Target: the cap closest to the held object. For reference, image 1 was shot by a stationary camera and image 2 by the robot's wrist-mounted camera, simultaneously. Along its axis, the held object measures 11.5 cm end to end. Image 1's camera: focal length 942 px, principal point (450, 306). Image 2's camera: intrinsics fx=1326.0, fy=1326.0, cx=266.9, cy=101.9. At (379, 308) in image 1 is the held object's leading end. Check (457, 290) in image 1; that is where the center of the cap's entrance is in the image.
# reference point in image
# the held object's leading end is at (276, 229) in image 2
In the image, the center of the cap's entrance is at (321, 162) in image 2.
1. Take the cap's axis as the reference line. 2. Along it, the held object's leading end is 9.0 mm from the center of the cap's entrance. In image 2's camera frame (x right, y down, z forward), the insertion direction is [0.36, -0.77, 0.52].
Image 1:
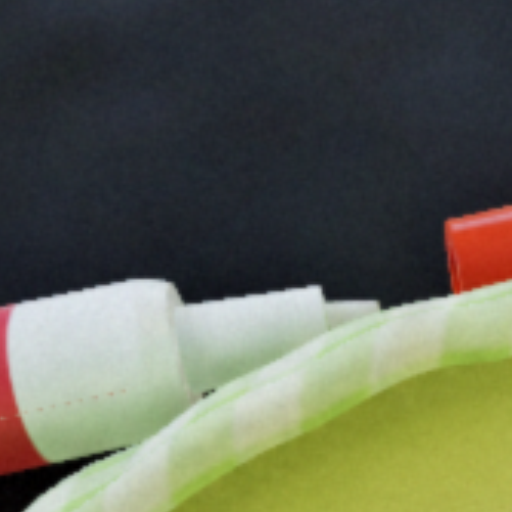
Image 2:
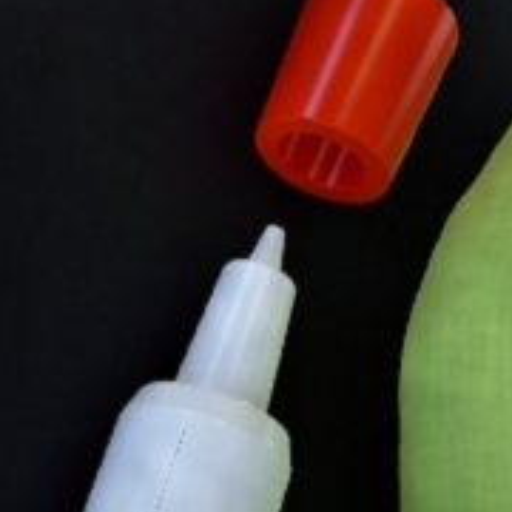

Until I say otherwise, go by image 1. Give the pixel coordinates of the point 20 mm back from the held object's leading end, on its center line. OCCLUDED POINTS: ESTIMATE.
(205, 346)
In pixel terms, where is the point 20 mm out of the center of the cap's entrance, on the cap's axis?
(282, 321)
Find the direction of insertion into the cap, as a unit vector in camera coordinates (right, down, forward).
[0.98, -0.17, 0.06]
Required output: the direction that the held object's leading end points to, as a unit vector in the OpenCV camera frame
[0.97, -0.21, 0.13]
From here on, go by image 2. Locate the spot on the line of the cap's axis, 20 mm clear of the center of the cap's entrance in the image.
(255, 315)
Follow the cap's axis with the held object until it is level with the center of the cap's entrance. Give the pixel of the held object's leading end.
(305, 163)
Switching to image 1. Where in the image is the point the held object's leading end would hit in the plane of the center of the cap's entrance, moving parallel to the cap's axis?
(457, 295)
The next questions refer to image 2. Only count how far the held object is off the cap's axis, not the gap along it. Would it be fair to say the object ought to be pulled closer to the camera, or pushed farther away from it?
pulled
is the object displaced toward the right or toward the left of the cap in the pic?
toward the left
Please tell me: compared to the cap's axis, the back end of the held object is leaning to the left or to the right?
Right
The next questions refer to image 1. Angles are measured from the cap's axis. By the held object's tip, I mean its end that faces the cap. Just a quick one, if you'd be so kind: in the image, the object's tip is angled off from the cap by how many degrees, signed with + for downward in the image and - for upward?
-2°
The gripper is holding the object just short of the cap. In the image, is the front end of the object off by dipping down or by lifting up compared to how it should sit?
up
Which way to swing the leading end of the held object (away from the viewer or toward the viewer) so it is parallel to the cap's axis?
Toward
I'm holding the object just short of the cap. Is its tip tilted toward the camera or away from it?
Away from the camera.
